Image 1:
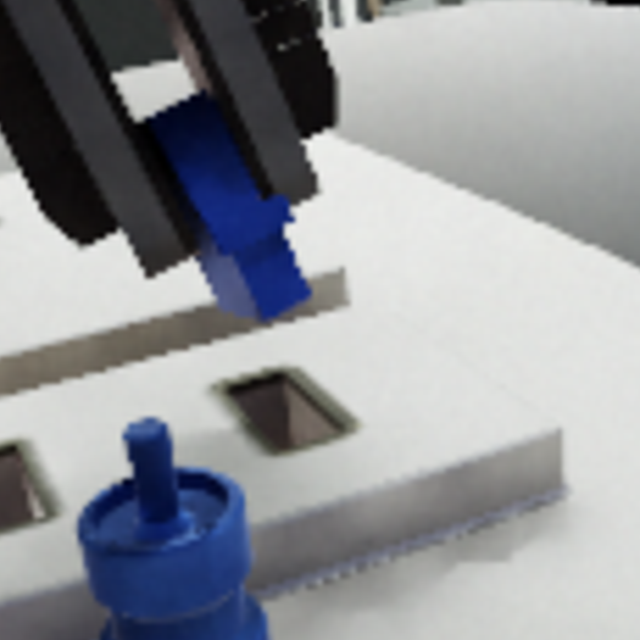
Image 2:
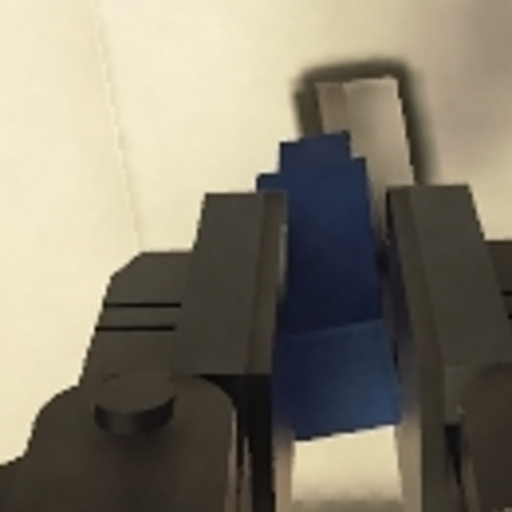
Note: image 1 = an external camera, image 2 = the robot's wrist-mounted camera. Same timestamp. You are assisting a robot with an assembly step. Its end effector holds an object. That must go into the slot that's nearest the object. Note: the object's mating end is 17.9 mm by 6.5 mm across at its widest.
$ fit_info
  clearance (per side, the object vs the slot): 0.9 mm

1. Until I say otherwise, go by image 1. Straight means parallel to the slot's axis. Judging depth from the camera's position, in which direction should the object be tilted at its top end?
Toward the camera's position

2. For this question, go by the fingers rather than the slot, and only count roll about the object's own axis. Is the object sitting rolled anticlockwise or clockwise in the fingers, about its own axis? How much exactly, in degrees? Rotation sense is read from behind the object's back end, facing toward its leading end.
11° anticlockwise

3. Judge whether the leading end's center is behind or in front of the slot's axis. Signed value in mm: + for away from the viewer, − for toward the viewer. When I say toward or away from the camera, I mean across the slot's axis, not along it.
0

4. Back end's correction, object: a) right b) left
a

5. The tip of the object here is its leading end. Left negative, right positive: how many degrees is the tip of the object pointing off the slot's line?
17°

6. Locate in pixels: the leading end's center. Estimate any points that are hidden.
[265, 304]

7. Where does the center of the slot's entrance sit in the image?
[280, 407]

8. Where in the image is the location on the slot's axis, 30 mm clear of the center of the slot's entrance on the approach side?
[246, 168]

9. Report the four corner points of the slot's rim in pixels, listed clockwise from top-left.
[222, 387], [284, 370], [344, 429], [275, 449]

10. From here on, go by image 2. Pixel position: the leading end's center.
[335, 222]

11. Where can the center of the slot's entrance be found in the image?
[371, 182]

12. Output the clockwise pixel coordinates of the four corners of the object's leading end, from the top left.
[278, 142], [348, 127], [391, 300], [323, 314]

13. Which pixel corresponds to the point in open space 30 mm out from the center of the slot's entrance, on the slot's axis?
[282, 275]

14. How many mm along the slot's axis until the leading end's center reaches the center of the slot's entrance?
13 mm

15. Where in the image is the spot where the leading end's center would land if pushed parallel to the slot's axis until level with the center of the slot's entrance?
[371, 185]

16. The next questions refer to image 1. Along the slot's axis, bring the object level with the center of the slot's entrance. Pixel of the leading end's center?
[280, 406]
